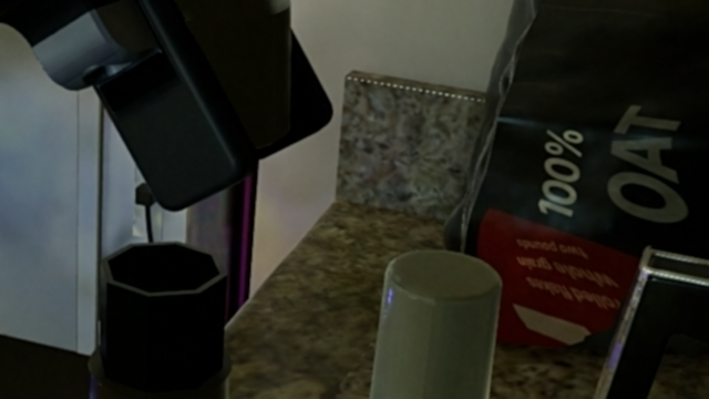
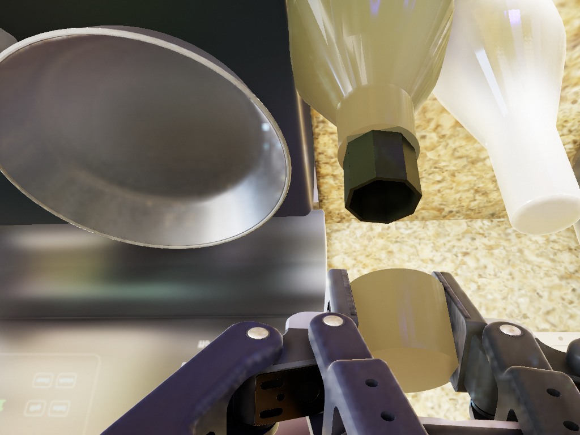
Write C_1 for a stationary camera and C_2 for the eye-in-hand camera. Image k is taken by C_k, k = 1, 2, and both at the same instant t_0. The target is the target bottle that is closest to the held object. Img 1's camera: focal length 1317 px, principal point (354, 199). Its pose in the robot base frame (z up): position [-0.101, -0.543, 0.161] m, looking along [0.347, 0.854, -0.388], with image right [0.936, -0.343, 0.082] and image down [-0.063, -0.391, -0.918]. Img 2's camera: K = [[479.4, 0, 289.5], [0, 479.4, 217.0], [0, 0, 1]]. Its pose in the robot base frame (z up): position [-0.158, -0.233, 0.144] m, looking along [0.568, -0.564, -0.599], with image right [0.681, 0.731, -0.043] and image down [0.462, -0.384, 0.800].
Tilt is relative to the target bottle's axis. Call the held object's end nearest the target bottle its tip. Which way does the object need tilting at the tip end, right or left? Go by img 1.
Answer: Left
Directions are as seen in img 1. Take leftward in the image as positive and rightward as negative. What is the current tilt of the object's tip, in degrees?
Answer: -3°
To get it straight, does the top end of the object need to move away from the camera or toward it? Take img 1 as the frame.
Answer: Toward
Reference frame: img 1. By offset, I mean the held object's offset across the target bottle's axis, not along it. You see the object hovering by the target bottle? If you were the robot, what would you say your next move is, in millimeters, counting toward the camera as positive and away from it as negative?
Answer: -2.1 mm
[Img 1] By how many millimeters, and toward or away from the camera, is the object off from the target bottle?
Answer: 2.1 mm toward the camera.
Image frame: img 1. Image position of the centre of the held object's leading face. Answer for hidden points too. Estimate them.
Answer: (209, 128)
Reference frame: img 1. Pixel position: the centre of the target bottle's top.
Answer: (163, 267)
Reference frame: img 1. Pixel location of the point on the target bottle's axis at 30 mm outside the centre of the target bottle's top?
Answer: (167, 131)
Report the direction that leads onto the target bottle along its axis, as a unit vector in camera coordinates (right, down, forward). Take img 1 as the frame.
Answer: [-0.08, 0.92, 0.39]
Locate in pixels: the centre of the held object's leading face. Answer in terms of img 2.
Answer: (392, 295)
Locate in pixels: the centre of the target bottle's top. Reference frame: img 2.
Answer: (382, 201)
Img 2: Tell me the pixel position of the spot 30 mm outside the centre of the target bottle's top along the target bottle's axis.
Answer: (389, 277)
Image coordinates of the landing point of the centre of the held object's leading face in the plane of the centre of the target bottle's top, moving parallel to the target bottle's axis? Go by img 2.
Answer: (384, 216)
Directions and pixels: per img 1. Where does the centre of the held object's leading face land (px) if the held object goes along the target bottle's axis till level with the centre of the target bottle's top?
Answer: (203, 273)
